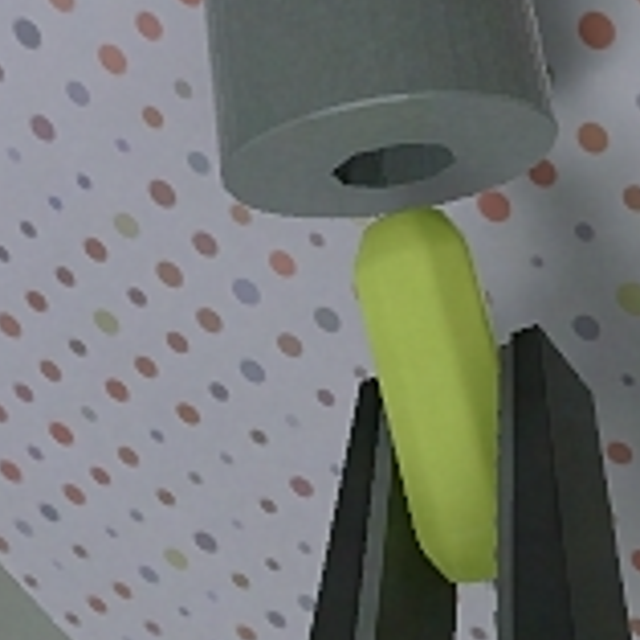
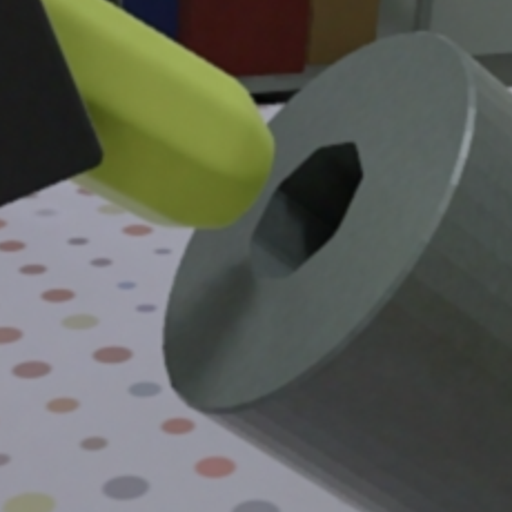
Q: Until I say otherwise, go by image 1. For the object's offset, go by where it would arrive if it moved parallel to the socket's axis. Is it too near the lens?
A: No

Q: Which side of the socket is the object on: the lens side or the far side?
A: the far side

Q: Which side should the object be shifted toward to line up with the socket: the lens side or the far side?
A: the lens side

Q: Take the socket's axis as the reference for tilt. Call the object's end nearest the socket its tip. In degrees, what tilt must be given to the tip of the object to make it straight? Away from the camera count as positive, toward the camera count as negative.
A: +3.3°

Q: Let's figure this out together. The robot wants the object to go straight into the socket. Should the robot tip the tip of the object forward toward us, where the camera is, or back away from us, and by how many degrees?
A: Back away from us, 3.3 degrees.

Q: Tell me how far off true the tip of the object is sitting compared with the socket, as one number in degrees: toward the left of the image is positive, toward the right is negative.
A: 5.5°

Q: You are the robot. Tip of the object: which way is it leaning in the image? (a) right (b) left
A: b

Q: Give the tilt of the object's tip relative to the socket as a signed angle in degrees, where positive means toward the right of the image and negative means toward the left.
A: -5.5°
